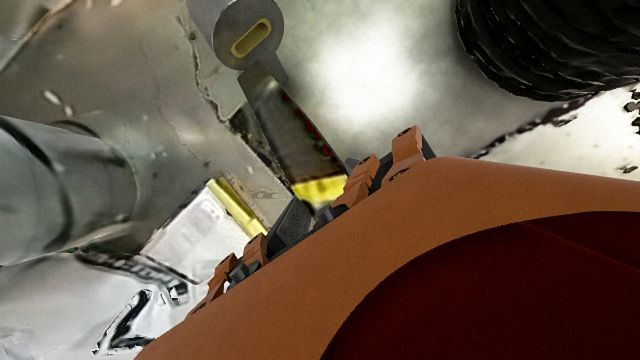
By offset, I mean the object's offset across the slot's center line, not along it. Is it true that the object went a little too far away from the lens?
Yes
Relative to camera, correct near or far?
Near
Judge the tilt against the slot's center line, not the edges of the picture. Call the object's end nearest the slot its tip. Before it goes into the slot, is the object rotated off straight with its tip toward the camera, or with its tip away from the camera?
It's rotated with its tip away from the camera.
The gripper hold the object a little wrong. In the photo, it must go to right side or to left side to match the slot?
Right side
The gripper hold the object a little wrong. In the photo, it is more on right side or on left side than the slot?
Left side
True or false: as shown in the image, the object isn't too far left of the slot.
False
